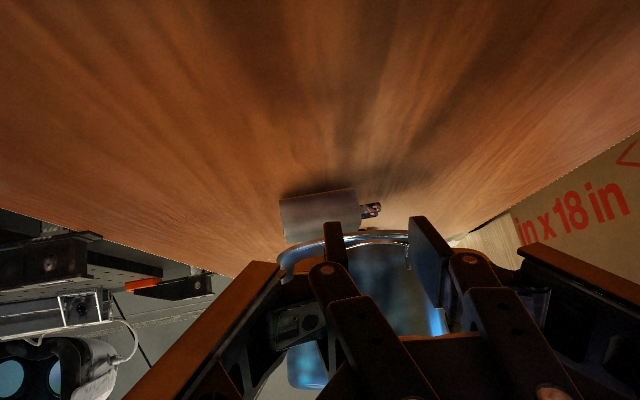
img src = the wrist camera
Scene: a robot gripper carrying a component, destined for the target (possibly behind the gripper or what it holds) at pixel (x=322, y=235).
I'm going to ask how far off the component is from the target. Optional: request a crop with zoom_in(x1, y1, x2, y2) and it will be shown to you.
zoom_in(210, 90, 490, 370)
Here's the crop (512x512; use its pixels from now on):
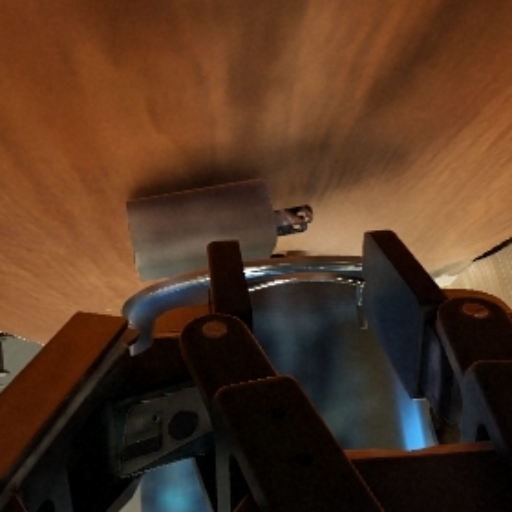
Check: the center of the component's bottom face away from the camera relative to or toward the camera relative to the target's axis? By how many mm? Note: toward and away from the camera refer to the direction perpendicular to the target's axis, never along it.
Unclear from this view: probably between 10 mm toward and 4 mm away. A closer look or another angle would help.
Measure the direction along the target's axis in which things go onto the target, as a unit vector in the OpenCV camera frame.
[-0.18, -0.94, 0.28]
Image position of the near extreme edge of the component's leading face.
(270, 256)
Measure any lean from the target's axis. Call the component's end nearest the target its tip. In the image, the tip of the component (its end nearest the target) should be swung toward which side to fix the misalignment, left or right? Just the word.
left
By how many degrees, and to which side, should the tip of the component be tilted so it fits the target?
5° to the left
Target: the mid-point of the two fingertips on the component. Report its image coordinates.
(298, 271)
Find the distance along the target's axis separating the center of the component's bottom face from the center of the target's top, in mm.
17 mm
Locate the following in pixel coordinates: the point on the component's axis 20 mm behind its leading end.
(277, 361)
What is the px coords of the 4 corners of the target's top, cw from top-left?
(134, 268), (279, 243), (268, 262), (139, 284)
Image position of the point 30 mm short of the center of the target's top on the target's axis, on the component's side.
(222, 353)
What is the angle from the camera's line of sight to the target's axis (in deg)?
79 degrees
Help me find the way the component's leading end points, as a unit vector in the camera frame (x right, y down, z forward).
[-0.08, -0.93, 0.37]
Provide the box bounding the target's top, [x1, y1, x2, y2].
[134, 243, 279, 284]
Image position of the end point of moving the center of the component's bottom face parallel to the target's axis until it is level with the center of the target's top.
(260, 250)
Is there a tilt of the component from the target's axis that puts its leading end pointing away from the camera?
Yes
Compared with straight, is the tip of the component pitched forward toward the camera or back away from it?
The tip is pitched back away from the camera.
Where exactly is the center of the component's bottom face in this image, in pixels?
(270, 299)
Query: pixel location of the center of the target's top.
(206, 265)
